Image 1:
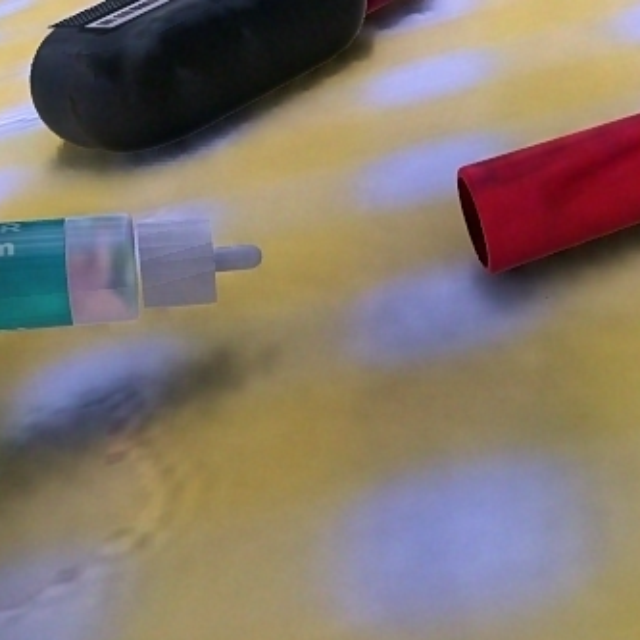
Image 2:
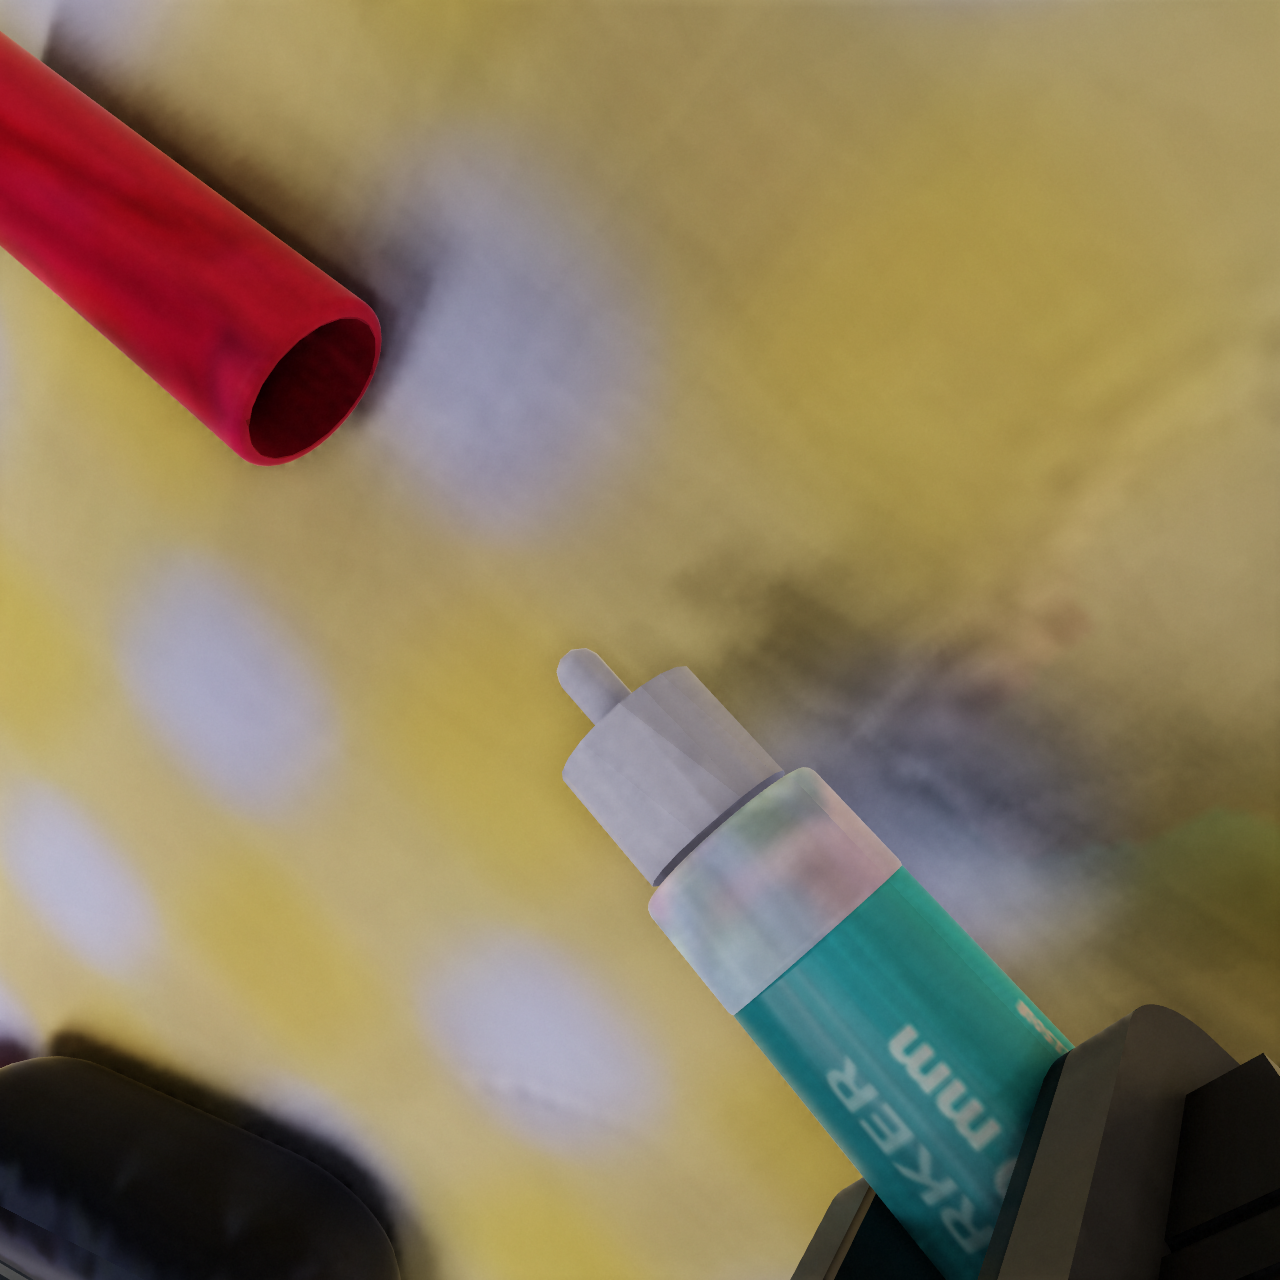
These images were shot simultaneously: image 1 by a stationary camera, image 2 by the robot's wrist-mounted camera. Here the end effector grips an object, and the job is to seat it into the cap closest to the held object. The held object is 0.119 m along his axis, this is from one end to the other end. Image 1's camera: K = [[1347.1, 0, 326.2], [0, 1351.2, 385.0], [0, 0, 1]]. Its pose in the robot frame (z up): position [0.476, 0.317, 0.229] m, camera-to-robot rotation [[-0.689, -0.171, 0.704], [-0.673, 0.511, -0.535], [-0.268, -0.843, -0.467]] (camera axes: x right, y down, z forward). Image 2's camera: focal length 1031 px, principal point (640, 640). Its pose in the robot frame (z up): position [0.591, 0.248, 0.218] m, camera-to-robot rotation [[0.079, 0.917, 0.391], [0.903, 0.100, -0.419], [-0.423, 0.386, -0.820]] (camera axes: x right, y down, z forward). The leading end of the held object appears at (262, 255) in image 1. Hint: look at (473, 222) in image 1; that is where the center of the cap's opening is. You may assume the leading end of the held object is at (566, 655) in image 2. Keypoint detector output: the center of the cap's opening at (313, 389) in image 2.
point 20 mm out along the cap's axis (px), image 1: (342, 264)
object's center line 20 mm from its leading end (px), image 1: (122, 267)
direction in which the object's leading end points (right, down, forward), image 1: [0.99, -0.09, 0.12]
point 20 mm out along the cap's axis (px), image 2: (499, 538)
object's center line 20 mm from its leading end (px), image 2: (744, 856)
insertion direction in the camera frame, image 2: [-0.77, -0.62, 0.11]
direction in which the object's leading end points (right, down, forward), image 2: [-0.65, -0.70, 0.30]
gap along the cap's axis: 30.6 mm
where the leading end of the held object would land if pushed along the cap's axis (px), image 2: (268, 413)
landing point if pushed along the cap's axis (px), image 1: (464, 189)

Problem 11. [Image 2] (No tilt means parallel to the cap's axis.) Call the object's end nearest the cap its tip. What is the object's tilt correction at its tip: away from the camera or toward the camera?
The tip needs 11° toward the camera.

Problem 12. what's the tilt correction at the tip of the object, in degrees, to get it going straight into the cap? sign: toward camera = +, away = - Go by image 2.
+11°

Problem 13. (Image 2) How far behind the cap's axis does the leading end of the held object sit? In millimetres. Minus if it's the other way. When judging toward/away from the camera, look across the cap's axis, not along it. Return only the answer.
-3.0

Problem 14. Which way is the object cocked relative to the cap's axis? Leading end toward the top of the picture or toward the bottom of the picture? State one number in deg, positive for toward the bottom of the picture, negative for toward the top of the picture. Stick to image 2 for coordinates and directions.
-9

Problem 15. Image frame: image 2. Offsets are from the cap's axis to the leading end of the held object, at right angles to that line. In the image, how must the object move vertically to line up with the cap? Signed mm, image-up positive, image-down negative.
+3.8 mm
